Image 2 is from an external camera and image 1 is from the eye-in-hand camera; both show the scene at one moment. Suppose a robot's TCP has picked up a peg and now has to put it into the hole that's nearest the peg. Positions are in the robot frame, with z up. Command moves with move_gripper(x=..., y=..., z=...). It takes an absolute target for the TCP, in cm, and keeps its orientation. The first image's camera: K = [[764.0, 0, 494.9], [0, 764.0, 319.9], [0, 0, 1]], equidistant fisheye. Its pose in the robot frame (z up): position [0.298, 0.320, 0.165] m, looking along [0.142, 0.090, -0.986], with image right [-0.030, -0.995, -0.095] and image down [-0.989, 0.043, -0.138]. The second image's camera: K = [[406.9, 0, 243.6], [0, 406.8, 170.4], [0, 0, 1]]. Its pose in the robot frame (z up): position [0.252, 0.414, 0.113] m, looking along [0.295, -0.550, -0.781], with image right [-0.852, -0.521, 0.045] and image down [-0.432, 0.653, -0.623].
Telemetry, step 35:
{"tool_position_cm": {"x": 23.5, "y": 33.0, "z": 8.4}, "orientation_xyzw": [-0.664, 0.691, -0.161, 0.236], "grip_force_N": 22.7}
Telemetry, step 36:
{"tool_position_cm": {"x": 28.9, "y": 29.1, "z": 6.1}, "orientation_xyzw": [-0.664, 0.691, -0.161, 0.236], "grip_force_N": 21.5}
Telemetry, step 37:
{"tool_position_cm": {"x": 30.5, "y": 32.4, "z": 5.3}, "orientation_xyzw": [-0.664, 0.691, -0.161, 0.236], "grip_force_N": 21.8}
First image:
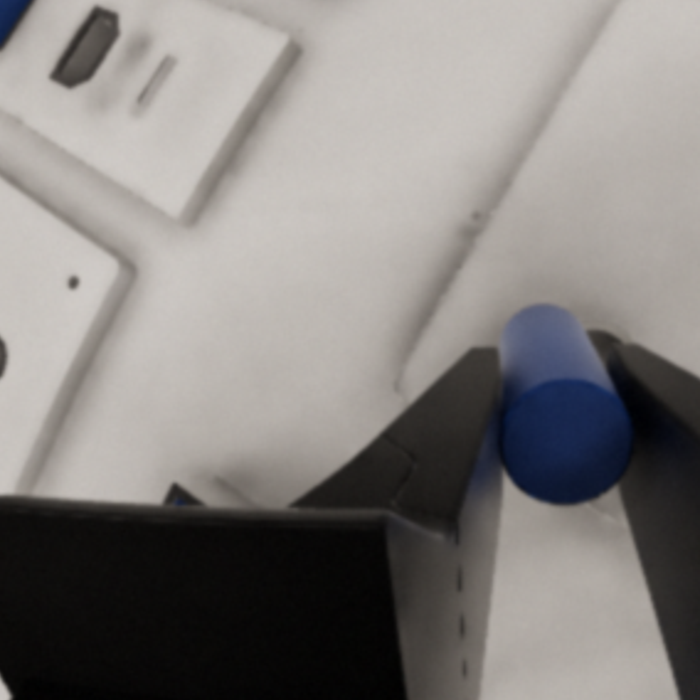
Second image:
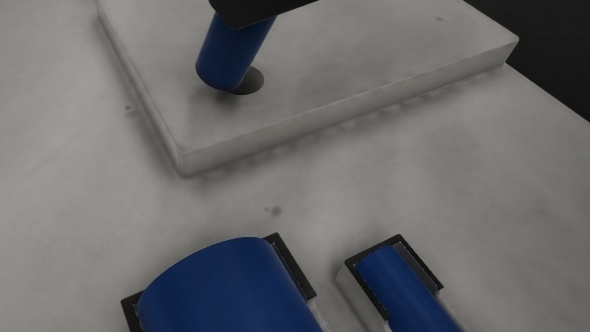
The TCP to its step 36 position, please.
move_gripper(x=28.9, y=29.1, z=6.1)

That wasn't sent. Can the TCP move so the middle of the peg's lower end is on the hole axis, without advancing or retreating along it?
move_gripper(x=30.2, y=31.5, z=5.3)
